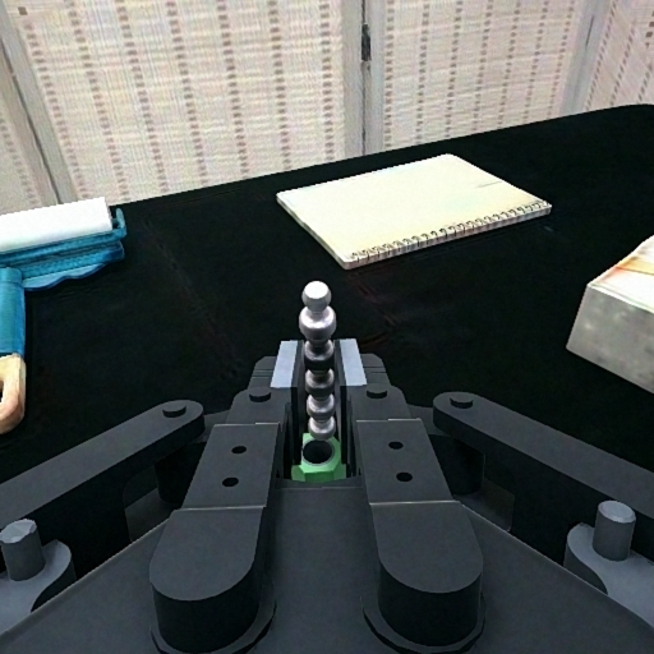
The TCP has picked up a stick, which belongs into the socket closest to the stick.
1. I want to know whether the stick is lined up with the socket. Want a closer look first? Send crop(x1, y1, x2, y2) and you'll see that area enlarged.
crop(250, 320, 430, 500)
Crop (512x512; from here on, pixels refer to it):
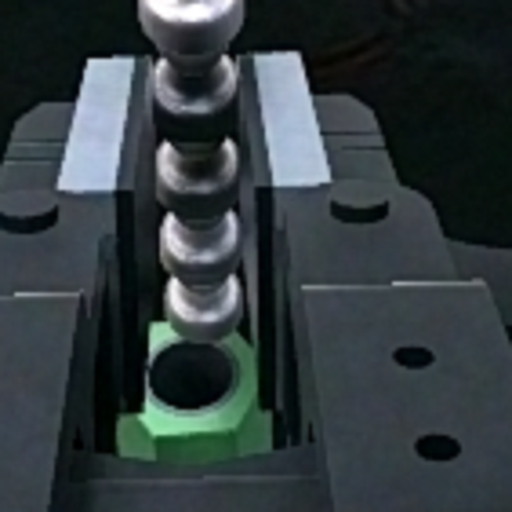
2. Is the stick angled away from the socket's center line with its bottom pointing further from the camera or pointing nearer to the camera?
further
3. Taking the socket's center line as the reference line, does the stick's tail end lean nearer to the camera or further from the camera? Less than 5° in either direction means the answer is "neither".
nearer
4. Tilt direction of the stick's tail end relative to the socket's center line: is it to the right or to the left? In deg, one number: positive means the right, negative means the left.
0
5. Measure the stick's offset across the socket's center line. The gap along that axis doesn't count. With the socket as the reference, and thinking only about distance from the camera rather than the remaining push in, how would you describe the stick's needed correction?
Closer to the camera
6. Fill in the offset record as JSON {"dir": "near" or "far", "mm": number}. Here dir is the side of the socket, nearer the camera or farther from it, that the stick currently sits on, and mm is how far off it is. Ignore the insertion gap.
{"dir": "far", "mm": 5}
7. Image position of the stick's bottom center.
[204, 309]
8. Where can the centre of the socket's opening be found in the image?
[190, 374]
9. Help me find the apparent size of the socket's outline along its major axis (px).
86 px
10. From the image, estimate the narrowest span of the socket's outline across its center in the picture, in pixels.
69 px
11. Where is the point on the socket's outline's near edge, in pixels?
[192, 410]
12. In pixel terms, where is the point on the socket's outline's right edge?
[233, 371]
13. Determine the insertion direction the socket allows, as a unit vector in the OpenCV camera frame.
[0.03, 0.79, 0.62]
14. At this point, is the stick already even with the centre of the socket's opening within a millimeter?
no
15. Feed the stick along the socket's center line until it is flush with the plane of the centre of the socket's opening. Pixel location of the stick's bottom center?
[206, 341]
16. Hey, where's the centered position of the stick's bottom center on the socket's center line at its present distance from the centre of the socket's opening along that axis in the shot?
[188, 342]
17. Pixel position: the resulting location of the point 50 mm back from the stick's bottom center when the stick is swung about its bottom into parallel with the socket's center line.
[187, 20]
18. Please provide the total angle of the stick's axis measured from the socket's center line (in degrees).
13°
